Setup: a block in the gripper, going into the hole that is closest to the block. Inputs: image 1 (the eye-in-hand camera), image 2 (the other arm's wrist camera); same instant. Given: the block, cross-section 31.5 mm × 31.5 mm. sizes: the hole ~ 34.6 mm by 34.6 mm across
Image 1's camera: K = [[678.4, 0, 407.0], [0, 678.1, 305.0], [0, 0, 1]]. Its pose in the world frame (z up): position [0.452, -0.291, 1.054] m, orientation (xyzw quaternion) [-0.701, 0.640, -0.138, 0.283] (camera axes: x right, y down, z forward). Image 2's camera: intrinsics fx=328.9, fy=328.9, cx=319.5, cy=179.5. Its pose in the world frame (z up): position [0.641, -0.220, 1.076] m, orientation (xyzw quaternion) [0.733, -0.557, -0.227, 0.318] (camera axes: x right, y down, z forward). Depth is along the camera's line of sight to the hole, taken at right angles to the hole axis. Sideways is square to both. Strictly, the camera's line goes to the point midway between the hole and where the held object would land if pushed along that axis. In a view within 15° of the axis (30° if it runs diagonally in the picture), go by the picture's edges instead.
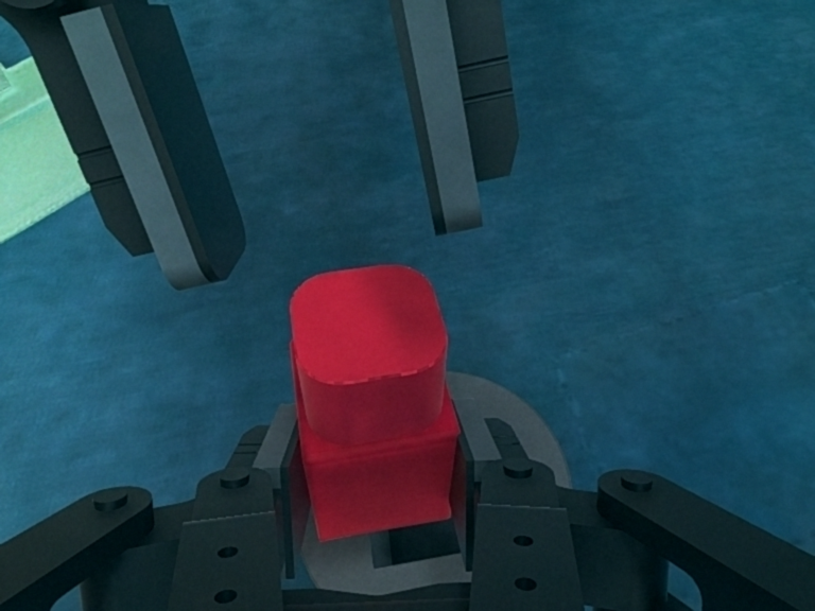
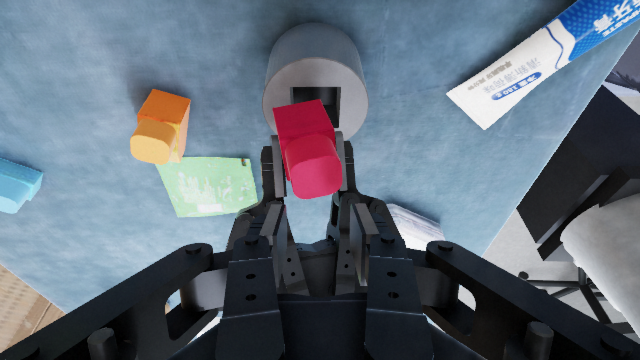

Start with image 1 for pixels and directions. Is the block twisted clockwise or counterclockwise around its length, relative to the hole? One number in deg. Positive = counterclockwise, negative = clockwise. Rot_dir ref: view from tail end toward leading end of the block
4

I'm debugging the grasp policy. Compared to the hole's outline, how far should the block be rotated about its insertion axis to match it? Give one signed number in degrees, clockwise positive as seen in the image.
4°

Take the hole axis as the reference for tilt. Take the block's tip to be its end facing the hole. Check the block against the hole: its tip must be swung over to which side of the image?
Right

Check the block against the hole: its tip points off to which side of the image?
Left

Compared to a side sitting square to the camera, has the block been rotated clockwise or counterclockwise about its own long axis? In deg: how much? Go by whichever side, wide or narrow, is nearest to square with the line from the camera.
7 degrees counterclockwise

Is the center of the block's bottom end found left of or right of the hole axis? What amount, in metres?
0.0103 m left

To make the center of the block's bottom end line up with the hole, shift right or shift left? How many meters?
0.0103 m right

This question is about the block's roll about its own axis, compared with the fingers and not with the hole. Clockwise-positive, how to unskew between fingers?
+9°

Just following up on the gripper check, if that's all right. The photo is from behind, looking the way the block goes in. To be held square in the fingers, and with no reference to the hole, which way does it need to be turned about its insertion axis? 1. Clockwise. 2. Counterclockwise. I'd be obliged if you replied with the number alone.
1

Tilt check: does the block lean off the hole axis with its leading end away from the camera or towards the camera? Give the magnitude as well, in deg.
2 degrees towards

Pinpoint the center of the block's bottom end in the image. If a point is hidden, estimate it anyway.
(375, 471)

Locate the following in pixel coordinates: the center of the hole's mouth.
(429, 491)

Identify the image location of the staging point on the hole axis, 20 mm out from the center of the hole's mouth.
(417, 463)

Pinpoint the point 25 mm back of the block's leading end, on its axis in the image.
(372, 415)

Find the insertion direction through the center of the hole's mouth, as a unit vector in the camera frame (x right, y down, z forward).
[0.17, 0.57, 0.80]

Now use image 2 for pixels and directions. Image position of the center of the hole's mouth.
(315, 108)

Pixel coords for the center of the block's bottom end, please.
(299, 124)

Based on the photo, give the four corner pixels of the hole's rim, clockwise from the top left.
(289, 86), (341, 86), (338, 128), (292, 128)

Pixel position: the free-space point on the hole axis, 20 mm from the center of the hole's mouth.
(315, 125)

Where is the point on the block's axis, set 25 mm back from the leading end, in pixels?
(306, 145)

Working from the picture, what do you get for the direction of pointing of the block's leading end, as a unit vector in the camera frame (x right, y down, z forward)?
[-0.21, -0.63, 0.74]

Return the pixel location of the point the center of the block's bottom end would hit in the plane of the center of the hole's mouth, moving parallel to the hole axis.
(300, 108)

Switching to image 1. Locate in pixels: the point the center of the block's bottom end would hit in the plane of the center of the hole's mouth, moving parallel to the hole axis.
(389, 497)

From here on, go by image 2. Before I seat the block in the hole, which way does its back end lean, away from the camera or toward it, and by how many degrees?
Toward the camera, by 6 degrees.
